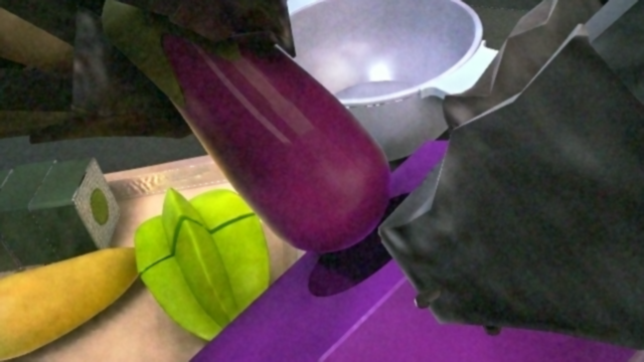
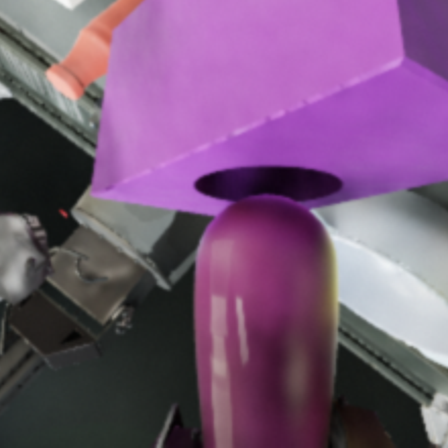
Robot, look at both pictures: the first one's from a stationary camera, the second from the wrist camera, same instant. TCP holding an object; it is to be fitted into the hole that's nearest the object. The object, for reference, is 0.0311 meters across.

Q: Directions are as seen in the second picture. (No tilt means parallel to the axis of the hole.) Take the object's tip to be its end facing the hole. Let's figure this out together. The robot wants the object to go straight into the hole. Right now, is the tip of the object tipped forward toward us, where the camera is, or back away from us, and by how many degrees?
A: Back away from us, 5 degrees.

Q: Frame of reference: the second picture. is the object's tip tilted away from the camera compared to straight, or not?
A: yes

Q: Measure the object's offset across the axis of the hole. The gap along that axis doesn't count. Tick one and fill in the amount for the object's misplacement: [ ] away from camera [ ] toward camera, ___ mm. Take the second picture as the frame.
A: Away from camera, 1.9 mm

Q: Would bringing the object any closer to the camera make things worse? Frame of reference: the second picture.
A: No

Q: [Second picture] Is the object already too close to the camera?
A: No
